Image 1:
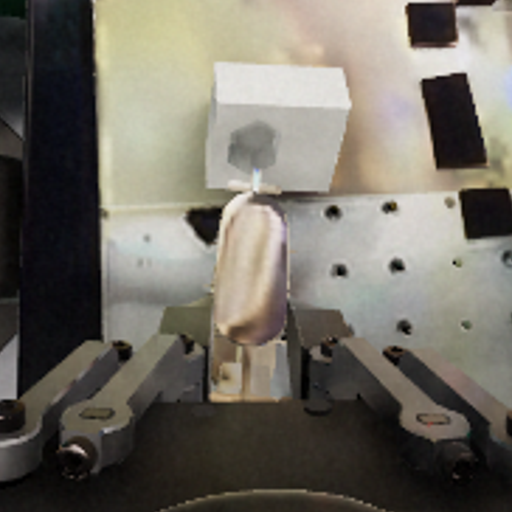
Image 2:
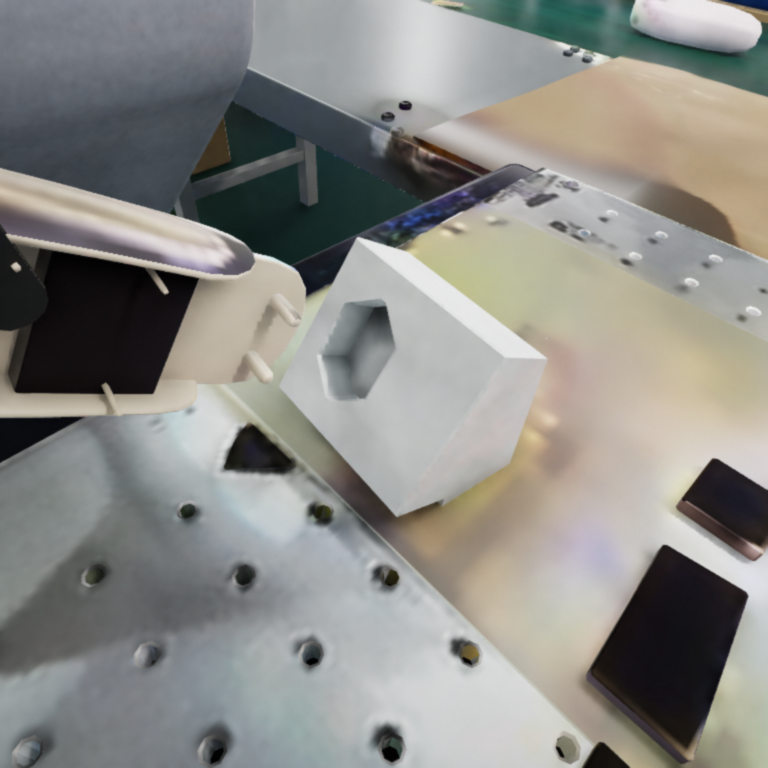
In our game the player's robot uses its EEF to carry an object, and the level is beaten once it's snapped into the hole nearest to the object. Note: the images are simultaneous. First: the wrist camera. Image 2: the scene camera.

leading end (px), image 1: (253, 181)
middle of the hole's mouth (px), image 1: (254, 148)
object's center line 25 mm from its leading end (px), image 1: (250, 238)
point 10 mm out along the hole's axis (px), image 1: (255, 167)
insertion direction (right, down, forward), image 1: [-0.06, -0.68, 0.73]
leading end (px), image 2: (294, 329)
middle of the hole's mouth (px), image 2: (354, 351)
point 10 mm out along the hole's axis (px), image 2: (326, 350)
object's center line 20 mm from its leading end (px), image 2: (208, 319)
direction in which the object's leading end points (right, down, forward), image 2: [0.66, 0.02, 0.75]
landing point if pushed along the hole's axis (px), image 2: (355, 334)
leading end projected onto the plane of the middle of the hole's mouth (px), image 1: (249, 141)

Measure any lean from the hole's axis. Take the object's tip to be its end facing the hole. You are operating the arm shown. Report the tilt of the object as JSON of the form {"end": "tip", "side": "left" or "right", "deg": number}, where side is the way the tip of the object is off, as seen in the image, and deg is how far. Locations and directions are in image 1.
{"end": "tip", "side": "right", "deg": 6}

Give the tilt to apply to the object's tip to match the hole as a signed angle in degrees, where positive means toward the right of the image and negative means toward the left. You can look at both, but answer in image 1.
-6°

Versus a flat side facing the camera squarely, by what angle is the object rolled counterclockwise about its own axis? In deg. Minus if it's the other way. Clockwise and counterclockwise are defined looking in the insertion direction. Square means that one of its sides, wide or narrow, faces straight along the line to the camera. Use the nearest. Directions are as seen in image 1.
-5

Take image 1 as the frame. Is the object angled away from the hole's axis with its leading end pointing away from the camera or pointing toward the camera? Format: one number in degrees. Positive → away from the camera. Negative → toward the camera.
0

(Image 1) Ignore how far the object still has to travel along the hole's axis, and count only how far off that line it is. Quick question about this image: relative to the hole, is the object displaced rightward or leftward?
It's displaced leftward.

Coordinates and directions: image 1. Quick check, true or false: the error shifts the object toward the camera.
True

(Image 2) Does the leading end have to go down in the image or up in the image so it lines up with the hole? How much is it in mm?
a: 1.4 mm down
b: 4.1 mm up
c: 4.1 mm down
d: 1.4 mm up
c

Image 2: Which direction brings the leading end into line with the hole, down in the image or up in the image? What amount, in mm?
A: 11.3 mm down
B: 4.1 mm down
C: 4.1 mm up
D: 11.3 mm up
B
